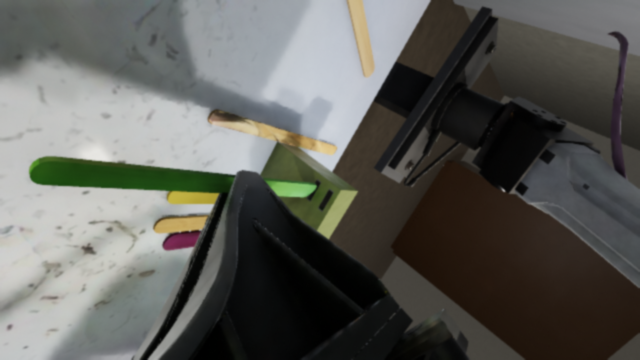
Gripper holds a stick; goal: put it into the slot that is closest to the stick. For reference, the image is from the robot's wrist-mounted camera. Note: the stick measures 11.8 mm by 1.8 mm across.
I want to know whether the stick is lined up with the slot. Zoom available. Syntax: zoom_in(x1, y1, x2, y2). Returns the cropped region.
zoom_in(250, 140, 350, 240)
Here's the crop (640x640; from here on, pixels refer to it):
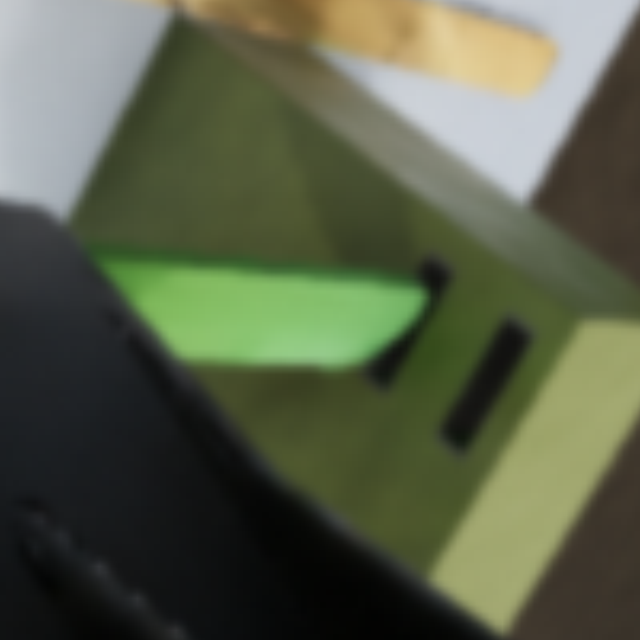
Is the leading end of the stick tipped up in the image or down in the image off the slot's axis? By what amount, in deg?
down, 0.9°
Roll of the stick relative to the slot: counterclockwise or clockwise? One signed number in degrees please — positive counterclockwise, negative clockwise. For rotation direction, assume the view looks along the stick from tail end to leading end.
-16.3
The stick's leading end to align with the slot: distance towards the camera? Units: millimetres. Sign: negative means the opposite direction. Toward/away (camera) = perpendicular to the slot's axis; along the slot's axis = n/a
+0.7
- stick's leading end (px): (399, 322)
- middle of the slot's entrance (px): (407, 323)
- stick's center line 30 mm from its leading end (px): (214, 308)
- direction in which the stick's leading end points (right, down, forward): [0.51, 0.07, 0.86]
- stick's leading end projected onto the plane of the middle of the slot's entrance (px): (401, 322)
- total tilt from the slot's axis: 1.6°
